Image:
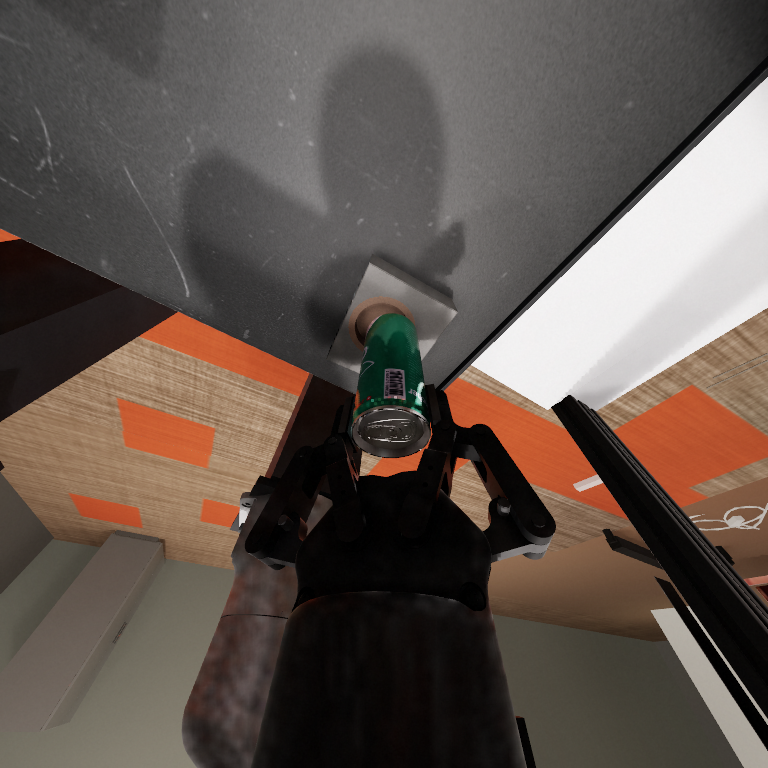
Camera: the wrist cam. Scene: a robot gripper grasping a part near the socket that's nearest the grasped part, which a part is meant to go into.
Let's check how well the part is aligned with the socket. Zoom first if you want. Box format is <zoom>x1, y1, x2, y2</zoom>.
<zoom>300, 250, 540, 490</zoom>
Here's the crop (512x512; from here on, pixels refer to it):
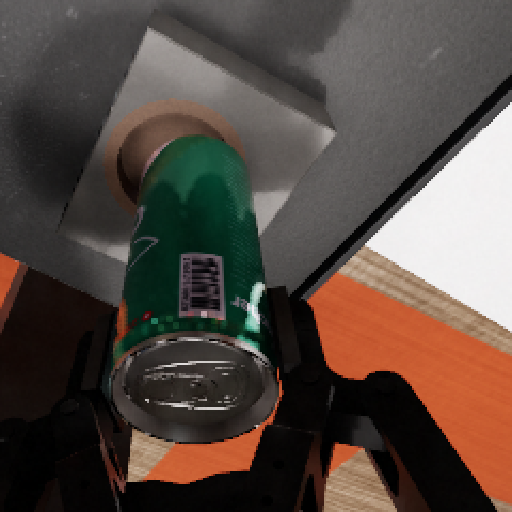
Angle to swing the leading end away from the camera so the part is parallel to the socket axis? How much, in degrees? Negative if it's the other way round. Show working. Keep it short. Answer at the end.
If it were straight, the part would be seen about 28° from end-on
It's seen about 29° from end-on
Its tail end leans 29 - 28 = 1° farther from the camera, so its leading end points closer to the camera
So: 1
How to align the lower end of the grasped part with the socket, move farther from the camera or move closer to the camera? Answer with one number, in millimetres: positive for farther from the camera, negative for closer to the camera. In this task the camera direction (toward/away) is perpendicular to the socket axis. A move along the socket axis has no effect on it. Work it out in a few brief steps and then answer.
Leading end at (195, 178), socket at (174, 170)
Gap along the axis ≈ 1.9 mm
Pushed straight in, it lands at (195, 176)
Its miss has a component of 5.3 px farther from the camera
Scale that way ≈ 1.86 px/mm
Offset = 5.3 / 1.86 = 2.8 mm
So: -2.8
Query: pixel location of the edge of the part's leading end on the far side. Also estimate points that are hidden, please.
(193, 218)
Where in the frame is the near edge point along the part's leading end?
(198, 132)
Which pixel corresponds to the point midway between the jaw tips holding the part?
(195, 325)
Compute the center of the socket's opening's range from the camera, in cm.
26.9 cm
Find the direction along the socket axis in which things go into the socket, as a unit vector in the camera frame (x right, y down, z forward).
[0.03, -0.63, 0.78]
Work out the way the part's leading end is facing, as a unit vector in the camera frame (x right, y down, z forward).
[0.03, -0.65, 0.76]
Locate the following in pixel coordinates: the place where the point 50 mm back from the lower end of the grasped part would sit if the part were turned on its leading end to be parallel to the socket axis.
(194, 235)
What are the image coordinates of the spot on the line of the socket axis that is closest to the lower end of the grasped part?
(174, 171)
